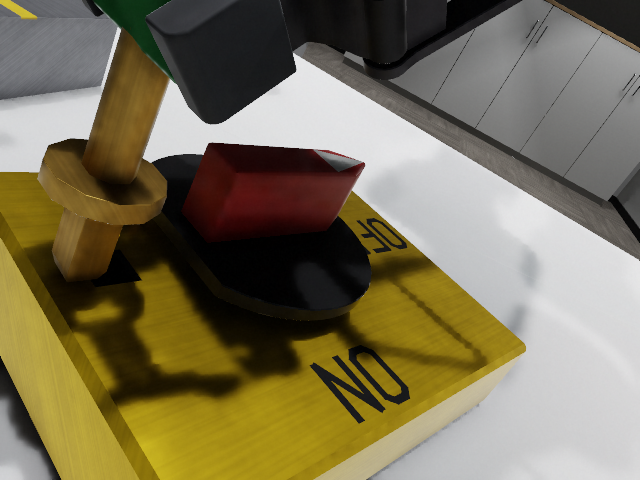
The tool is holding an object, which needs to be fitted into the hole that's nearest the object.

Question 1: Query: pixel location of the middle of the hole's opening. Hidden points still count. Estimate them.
(108, 267)

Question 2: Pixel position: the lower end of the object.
(76, 270)

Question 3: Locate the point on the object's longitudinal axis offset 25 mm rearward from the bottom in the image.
(106, 178)

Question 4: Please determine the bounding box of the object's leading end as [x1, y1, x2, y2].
[51, 258, 100, 284]

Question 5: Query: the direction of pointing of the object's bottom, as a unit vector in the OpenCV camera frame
[-0.44, 0.78, 0.44]

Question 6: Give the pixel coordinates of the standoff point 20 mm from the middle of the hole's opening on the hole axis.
(131, 198)

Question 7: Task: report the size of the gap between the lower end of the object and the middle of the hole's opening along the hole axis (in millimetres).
1.0 mm

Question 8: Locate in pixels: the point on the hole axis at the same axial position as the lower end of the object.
(109, 264)

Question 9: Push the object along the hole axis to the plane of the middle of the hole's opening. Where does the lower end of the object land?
(75, 274)

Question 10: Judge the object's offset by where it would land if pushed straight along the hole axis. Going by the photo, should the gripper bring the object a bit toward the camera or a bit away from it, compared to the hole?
A bit away from the camera, 5.5 mm.

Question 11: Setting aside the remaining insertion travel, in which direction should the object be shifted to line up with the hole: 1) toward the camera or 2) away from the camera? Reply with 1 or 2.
2

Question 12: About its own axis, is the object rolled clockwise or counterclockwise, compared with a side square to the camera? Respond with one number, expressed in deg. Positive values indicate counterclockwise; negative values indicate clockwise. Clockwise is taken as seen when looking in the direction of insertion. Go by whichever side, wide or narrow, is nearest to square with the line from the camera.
33.1

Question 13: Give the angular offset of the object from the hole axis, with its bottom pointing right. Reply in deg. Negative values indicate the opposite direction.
-0.6

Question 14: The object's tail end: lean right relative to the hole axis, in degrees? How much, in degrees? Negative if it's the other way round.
0.6

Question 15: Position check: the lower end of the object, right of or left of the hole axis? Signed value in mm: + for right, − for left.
-6.3

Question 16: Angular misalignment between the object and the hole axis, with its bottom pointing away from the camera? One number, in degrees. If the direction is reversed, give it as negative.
-0.5

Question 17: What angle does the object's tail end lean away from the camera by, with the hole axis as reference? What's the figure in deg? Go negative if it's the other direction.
0.5

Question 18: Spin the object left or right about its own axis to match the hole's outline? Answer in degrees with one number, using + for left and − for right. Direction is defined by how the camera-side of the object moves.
-0.7
